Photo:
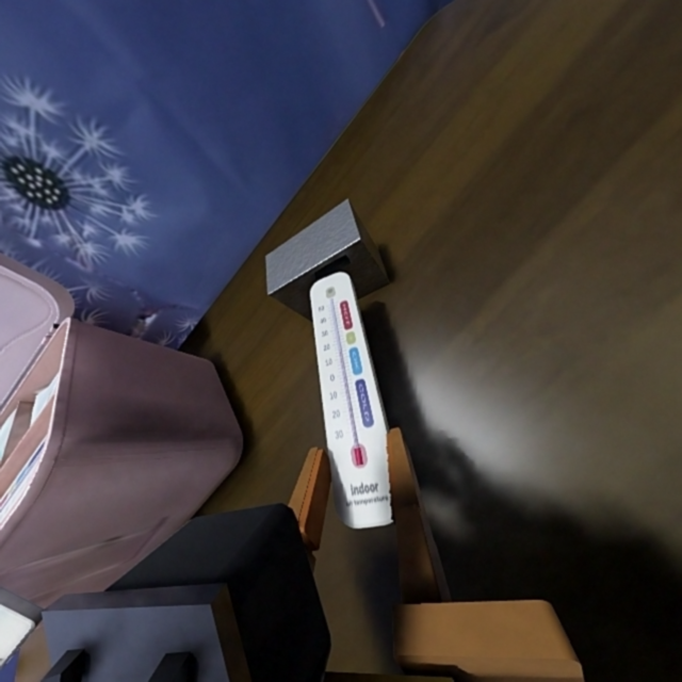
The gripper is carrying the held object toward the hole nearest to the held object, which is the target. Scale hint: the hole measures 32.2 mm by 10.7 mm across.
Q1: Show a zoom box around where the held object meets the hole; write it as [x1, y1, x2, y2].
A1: [200, 200, 440, 440]
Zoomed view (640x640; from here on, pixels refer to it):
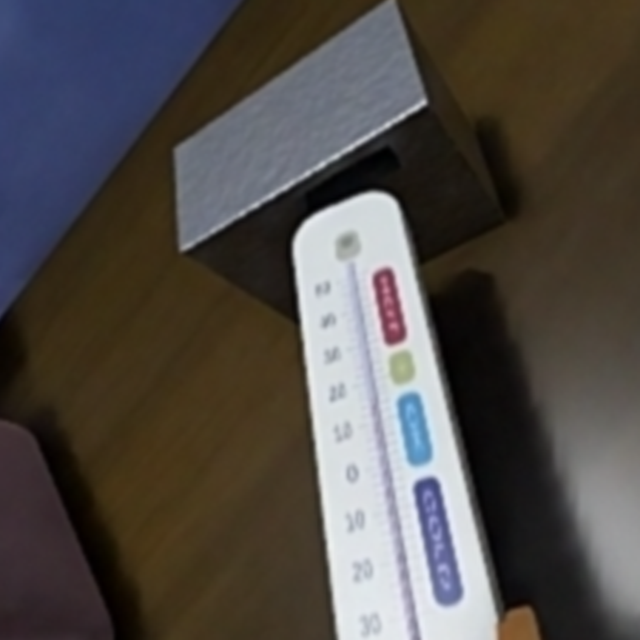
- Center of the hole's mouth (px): [346, 183]
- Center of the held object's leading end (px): [345, 211]
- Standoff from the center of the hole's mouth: 10.3 mm
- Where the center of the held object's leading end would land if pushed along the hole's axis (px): [340, 184]
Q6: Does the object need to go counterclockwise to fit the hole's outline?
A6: Yes
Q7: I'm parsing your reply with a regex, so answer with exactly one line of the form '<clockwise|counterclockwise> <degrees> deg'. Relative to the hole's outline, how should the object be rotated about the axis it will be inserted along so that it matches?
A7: counterclockwise 9.8 deg
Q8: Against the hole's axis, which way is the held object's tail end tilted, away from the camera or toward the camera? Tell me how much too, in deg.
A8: Toward, 4.0°
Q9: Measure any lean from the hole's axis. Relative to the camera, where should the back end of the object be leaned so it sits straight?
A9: Away from the camera
